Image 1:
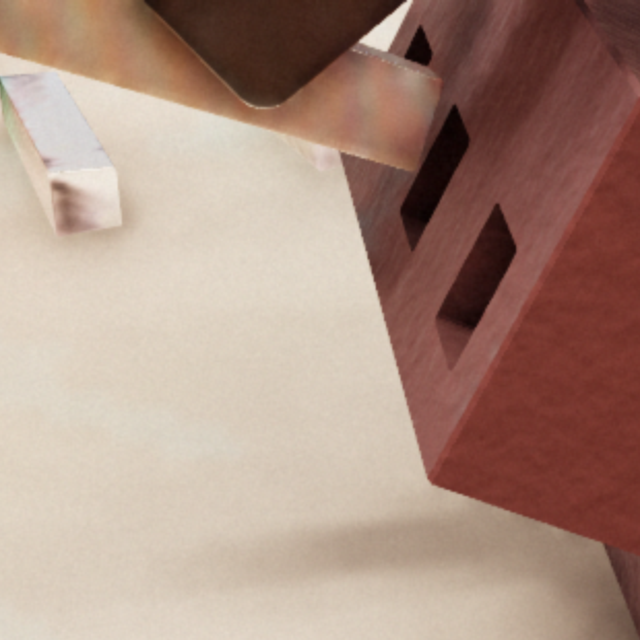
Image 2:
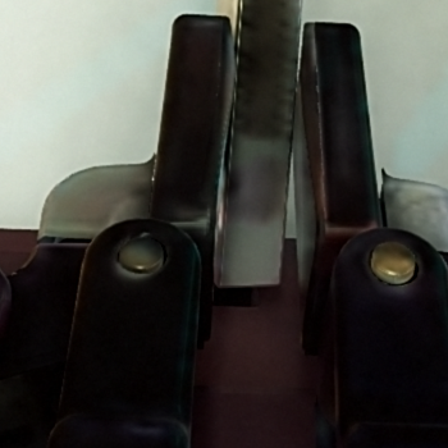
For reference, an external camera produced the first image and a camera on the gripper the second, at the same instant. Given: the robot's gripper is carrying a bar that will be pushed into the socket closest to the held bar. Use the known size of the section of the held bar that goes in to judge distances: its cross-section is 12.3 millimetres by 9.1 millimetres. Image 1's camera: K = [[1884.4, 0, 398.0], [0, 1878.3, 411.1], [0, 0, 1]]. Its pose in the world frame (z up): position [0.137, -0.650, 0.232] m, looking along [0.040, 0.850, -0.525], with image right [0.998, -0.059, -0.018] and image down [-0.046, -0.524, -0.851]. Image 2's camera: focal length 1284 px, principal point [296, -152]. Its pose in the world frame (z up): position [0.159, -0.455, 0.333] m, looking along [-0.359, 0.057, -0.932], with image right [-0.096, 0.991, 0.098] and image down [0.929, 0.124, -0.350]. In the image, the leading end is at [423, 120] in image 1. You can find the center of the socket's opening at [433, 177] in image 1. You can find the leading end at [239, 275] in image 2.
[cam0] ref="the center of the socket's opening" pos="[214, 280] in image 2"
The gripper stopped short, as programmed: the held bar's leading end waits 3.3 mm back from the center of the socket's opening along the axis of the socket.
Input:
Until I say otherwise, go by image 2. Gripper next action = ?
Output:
Tilt the bar's rear end 5° towards the camera, pivoting on its leading end. Twist it 11° clockwise, as seen from its rear end. Move the bar 3.5 mm left and 4.8 mm away from the camera. Then slide it straight in.
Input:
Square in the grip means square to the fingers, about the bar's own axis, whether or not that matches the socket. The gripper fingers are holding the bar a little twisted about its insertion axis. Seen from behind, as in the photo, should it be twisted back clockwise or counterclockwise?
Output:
Clockwise
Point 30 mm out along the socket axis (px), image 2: [229, 76]
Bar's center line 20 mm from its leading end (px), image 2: [249, 132]
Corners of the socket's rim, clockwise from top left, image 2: [172, 256], [253, 259], [260, 307], [171, 304]
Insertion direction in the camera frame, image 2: [-0.08, 0.99, 0.11]
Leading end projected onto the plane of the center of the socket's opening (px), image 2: [237, 297]
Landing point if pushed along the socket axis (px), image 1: [448, 130]
